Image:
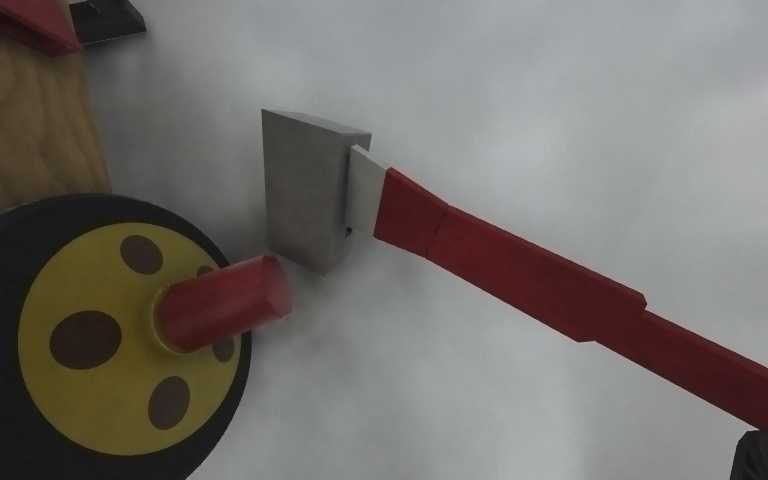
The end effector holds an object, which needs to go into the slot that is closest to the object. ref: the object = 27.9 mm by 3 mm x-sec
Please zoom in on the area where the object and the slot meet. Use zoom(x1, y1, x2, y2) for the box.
zoom(298, 10, 768, 480)
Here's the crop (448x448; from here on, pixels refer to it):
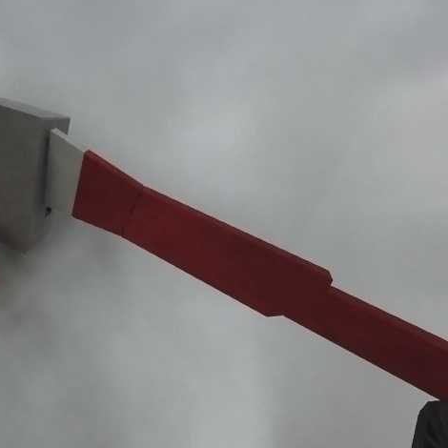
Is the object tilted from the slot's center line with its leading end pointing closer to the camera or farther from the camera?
Farther
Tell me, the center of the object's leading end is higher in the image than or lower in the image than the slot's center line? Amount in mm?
2.9 mm higher
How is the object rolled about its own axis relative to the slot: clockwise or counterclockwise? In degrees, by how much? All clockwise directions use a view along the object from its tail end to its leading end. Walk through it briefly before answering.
Across its leading end, its midline runs from (45, 204) to (53, 128)
Matched to the slot, that would run from (41, 206) to (58, 127)
So it's rolled about 11° counterclockwise
Answer: 11° counterclockwise
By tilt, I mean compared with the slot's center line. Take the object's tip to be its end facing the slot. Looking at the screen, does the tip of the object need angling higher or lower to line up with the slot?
Lower
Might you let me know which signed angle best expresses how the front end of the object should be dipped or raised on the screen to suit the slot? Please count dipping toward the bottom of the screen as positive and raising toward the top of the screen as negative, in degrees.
+6°
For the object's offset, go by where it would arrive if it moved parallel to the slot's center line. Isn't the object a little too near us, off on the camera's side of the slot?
Yes
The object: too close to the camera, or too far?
Too close
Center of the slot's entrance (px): (53, 181)
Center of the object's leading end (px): (49, 171)
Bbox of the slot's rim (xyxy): [45, 140, 63, 217]
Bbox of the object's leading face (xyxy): [43, 127, 56, 205]
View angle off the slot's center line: 67°
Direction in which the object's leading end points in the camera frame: [-0.84, -0.47, 0.28]
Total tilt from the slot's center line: 8°
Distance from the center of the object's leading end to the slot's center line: 9.3 mm
